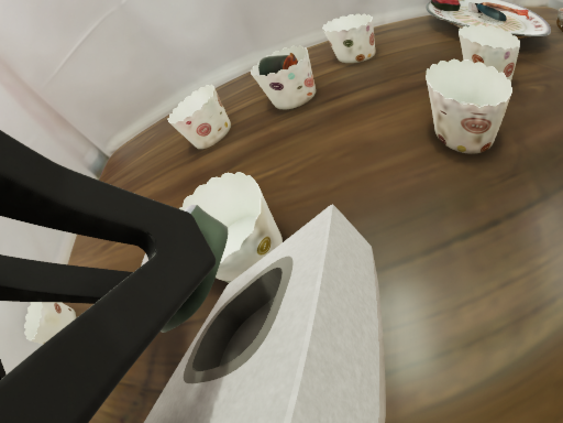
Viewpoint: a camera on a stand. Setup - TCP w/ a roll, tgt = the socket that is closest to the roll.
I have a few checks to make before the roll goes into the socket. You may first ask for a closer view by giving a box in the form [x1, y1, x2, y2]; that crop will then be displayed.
[90, 153, 360, 423]
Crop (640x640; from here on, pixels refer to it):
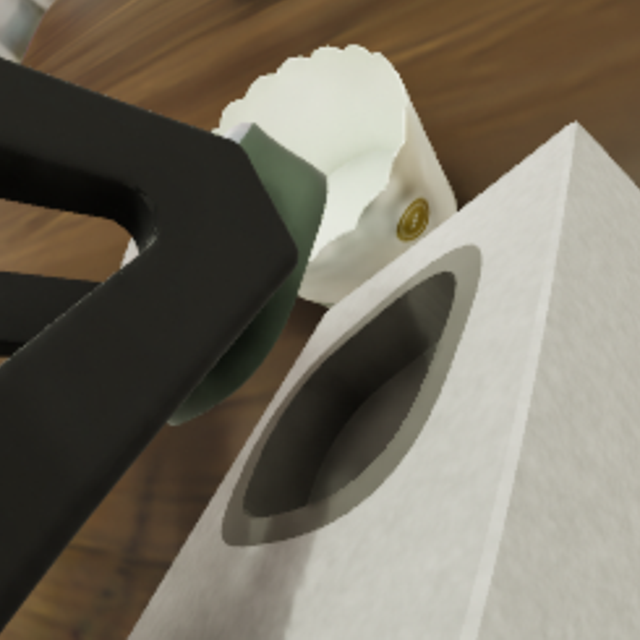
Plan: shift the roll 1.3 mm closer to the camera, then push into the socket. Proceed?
Not yet. Swing the roll's tail end 10° up in the image and 10° farther from the camera, pivoting on its leading end. Then make that move, and guide it straight in.
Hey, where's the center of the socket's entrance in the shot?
(345, 395)
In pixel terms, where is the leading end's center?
(247, 302)
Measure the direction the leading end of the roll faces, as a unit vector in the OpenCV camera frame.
[0.72, 0.59, 0.36]
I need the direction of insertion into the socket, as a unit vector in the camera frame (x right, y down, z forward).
[0.70, 0.70, 0.14]
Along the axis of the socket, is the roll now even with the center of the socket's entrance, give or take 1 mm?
No
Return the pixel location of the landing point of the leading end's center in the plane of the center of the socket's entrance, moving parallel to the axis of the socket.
(346, 388)
